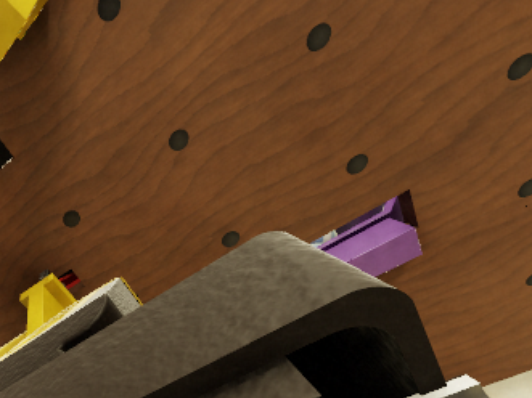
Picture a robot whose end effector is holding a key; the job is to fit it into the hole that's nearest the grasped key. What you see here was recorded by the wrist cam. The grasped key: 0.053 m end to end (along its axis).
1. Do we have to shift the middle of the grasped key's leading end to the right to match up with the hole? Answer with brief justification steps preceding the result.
Leading end at (56, 285), hole at (59, 290)
Gap along the axis ≈ 1.1 mm
Pushed straight in, it lands at (56, 284)
Its miss has a component of 2.8 px to the left
Scale that way ≈ 2.58 px/mm
Offset = 2.8 / 2.58 = 1.1 mm
So: Yes

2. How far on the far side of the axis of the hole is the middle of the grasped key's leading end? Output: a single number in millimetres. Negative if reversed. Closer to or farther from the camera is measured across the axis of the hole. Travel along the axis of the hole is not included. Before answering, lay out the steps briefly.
Leading end at (56, 285), hole at (59, 290)
Gap along the axis ≈ 1.1 mm
Pushed straight in, it lands at (56, 284)
Its miss has a component of 5.8 px nearer to the camera
Scale that way ≈ 2.28 px/mm
Offset = 5.8 / 2.28 = 2.5 mm
So: -2.5

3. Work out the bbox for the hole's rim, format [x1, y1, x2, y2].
[33, 268, 84, 309]

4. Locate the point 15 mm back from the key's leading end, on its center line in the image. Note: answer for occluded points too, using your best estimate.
(57, 307)

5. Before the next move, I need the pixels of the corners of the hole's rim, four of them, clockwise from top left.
(33, 294), (71, 268), (84, 285), (47, 309)

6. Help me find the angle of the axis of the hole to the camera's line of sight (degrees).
29 deg
